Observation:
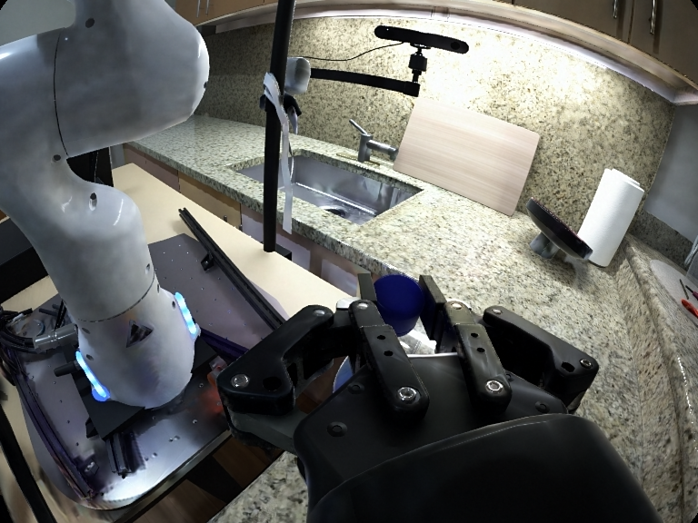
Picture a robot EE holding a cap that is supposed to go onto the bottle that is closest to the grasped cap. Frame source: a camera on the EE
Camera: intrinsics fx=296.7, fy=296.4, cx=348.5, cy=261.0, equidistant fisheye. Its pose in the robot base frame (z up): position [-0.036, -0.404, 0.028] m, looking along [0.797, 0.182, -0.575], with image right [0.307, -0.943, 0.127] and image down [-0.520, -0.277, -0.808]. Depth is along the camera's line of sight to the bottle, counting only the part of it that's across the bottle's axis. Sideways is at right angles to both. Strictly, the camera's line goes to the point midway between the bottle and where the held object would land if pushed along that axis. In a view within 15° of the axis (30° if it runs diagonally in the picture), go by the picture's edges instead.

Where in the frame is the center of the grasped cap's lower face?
(392, 315)
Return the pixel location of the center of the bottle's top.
(401, 337)
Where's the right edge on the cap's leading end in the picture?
(416, 323)
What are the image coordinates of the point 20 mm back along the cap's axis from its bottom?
(398, 294)
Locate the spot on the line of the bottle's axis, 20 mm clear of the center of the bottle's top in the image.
(410, 314)
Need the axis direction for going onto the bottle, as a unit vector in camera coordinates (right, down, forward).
[-0.13, 0.81, 0.58]
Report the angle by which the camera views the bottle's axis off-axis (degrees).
43°
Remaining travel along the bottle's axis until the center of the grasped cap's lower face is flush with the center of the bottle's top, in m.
0.0136 m
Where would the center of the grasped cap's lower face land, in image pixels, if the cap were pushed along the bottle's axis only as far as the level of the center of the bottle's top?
(387, 330)
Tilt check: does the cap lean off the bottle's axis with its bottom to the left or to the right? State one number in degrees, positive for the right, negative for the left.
0
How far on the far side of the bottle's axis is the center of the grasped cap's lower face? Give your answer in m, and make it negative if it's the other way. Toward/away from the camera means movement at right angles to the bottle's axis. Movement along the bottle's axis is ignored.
0.0014
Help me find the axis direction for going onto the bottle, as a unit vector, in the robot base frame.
[0.00, 0.00, -1.00]
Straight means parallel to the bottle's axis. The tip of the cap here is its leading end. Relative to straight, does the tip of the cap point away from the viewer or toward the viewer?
away
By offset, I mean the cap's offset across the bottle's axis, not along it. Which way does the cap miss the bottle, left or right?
left
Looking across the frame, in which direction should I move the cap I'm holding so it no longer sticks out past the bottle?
To the right.
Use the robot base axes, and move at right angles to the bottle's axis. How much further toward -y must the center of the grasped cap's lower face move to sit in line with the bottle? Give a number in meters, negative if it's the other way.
0.0097
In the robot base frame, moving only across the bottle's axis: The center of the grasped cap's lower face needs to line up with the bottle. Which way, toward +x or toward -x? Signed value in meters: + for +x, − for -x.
-0.0019
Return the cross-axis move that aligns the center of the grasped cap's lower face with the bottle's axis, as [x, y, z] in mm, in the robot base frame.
[-1.9, -9.7, 0.0]
